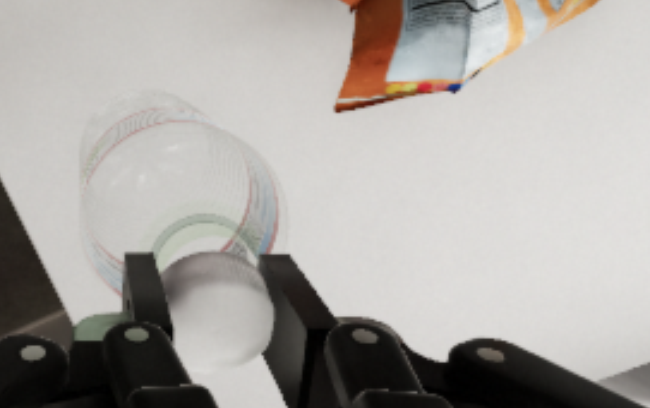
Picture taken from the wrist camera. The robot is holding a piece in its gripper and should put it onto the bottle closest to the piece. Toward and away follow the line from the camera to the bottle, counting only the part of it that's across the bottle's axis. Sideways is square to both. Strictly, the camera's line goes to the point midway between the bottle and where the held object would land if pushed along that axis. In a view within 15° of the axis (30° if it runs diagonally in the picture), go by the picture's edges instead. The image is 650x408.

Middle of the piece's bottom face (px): (207, 299)
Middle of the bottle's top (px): (203, 268)
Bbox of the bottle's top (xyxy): [147, 215, 259, 320]
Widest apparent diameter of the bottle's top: 113 px
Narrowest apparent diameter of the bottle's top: 102 px
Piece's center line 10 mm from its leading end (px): (214, 327)
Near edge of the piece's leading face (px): (185, 256)
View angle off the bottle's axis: 22°
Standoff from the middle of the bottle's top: 0.014 m
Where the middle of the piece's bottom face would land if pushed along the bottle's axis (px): (197, 278)

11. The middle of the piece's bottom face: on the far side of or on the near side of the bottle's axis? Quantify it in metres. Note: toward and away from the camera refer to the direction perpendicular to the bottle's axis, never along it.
Far side, 0.002 m

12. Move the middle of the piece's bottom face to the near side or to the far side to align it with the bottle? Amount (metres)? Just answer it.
Near side, 0.002 m

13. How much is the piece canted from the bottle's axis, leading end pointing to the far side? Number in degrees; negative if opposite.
-14

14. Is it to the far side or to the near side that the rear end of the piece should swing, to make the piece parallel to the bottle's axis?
Near side

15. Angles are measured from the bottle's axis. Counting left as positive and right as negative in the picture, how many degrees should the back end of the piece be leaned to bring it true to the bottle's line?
-6°
